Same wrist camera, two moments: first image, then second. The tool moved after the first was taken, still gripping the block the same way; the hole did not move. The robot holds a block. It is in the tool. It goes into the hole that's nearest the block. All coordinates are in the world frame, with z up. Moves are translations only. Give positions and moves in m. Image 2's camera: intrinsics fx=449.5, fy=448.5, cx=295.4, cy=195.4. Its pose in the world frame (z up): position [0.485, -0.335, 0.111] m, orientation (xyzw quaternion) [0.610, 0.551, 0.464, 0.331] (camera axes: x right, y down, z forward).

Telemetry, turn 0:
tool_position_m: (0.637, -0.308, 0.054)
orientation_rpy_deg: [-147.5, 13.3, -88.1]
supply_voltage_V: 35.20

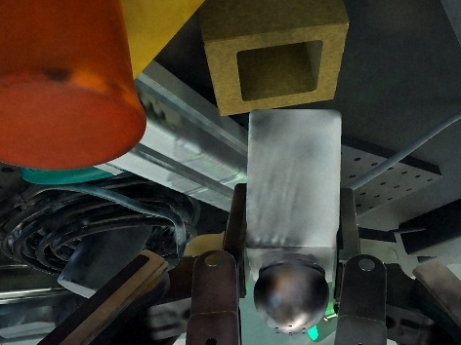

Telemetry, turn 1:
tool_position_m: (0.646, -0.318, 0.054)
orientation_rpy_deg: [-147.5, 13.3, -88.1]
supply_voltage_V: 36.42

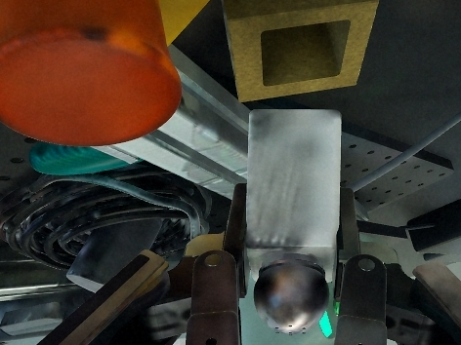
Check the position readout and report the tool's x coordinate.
0.646
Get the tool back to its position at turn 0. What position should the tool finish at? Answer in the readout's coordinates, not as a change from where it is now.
(0.637, -0.308, 0.054)
